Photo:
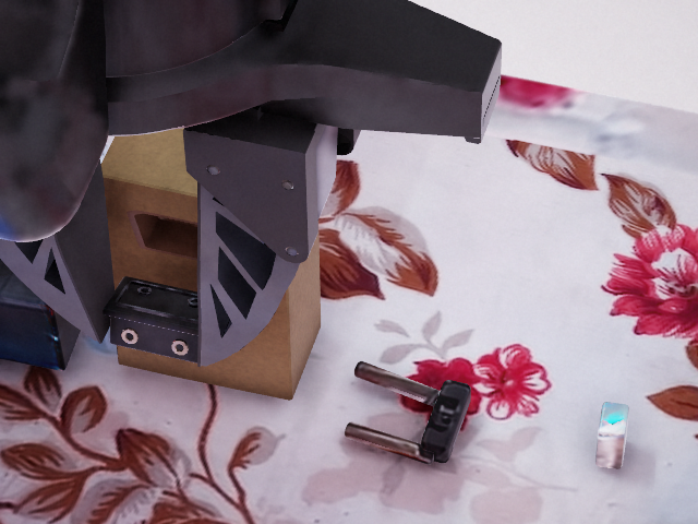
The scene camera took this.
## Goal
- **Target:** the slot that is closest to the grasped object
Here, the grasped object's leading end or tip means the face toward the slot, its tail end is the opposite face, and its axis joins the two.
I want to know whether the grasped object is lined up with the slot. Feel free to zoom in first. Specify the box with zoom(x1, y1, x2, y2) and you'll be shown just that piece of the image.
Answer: zoom(60, 170, 280, 390)
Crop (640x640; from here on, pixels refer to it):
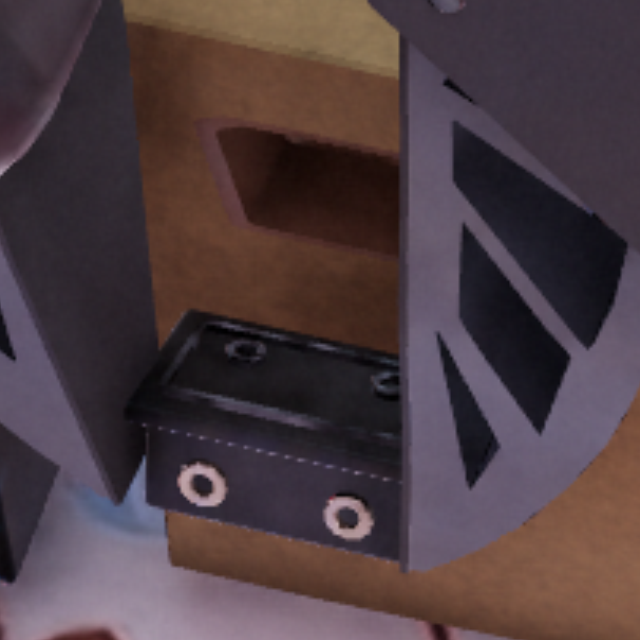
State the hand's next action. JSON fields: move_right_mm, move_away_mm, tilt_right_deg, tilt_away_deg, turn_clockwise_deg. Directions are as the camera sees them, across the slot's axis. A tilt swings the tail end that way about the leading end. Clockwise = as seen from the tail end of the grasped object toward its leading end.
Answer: {"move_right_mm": -3.1, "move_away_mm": -10.9, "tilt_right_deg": 5, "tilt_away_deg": 15, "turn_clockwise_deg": 0}
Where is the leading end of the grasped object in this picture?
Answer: (339, 390)
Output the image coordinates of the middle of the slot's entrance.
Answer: (379, 204)
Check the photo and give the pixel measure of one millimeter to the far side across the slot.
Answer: 8.0
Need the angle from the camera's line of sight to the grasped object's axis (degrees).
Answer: 37 degrees
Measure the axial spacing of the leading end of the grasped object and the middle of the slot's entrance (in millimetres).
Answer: 10.1 mm
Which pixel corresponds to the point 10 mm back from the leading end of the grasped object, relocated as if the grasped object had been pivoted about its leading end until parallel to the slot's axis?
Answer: (297, 483)
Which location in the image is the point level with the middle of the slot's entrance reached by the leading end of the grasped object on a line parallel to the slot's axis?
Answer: (380, 298)
